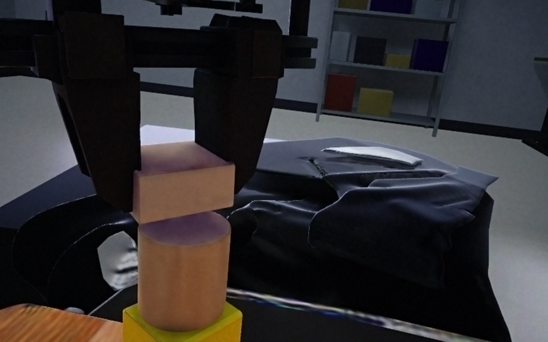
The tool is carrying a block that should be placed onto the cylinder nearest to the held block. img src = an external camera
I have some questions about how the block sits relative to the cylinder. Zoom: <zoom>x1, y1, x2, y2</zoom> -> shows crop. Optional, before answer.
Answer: <zoom>40, 100, 240, 300</zoom>
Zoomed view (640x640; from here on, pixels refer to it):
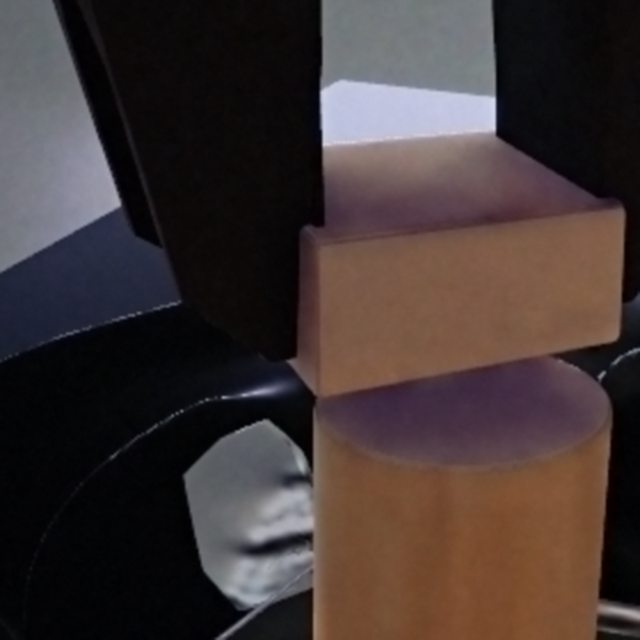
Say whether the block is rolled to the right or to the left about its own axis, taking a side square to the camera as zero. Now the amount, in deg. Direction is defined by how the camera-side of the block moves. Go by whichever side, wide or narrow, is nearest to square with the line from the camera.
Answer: 22 degrees right
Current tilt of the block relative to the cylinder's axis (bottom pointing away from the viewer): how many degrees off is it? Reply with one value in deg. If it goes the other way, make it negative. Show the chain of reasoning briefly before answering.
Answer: If it were straight, the block would be seen about 68° from end-on
It's seen about 67° from end-on
Its rear end leans 68 - 67 = 1° toward the viewer, so its bottom points away from the viewer
So: 1
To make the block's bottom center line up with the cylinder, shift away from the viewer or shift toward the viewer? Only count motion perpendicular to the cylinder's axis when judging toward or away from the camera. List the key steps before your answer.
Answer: Bottom at (418,315), cylinder at (466,398)
Gap along the axis ≈ 7.3 mm
Pushed straight on, it lands at (416,382)
Its miss has a component of 16.4 px away from the viewer
Scale that way ≈ 4.22 px/mm
Offset = 16.4 / 4.22 = 3.9 mm
So: Toward
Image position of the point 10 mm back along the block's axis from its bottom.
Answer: (419,221)
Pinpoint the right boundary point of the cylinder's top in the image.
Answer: (613,399)
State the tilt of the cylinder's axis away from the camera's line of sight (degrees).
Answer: 65
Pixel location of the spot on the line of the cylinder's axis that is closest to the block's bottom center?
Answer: (469,331)
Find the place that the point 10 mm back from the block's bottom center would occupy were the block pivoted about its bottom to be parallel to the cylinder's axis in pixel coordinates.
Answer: (421,220)
